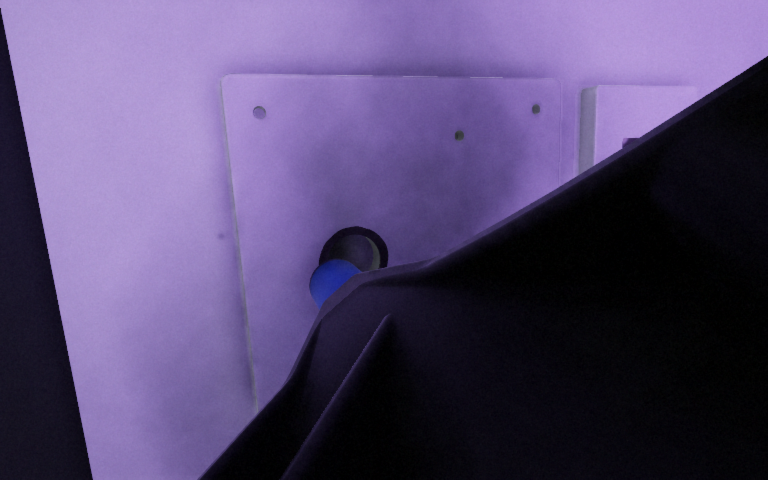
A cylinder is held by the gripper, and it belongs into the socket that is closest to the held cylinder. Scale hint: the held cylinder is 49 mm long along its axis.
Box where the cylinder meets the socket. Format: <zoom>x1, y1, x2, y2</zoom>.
<zoom>280, 200, 460, 380</zoom>
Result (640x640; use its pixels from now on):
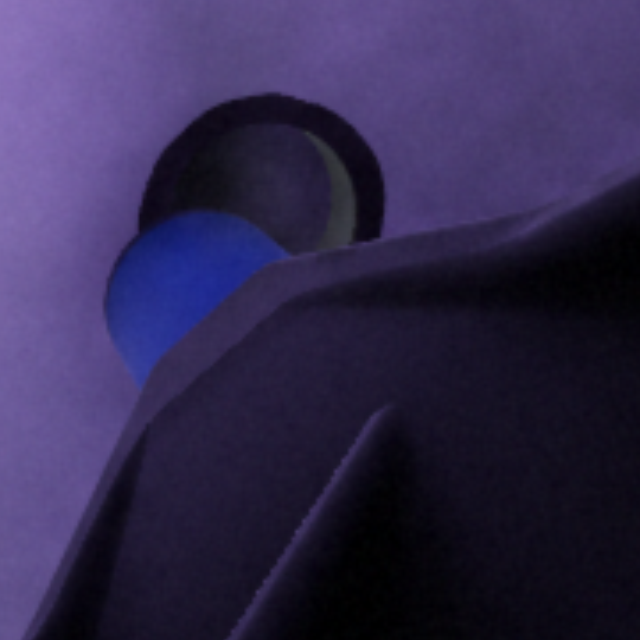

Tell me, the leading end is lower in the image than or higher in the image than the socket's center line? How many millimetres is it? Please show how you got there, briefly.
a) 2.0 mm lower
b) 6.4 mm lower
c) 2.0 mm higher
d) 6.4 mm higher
Leading end at (196, 298), socket at (264, 220)
Gap along the axis ≈ 0.2 mm
Pushed straight in, it lands at (196, 298)
Its miss has a component of 72.5 px toward the bottom of the picture
Scale that way ≈ 11.26 px/mm
Offset = 72.5 / 11.26 = 6.4 mm
Final answer: b

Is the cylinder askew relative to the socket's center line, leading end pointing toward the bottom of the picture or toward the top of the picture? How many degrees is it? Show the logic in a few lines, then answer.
Leading end at (196, 298)
10 mm back along its center line: (223, 330)
If it were straight, that would be at (223, 330)
The difference has a component of 0.3 px toward the bottom of the picture
At about 12.09 px/mm, that's 0.3 / 12.09 = 0.0 mm
Its rear end leans asin(0.0 / 10) = 0° that way
Final answer: 0°
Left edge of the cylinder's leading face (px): (102, 307)
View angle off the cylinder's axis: 19°
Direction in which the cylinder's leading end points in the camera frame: [-0.32, -0.16, 0.93]
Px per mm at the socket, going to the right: 11.2
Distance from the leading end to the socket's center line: 8.9 mm
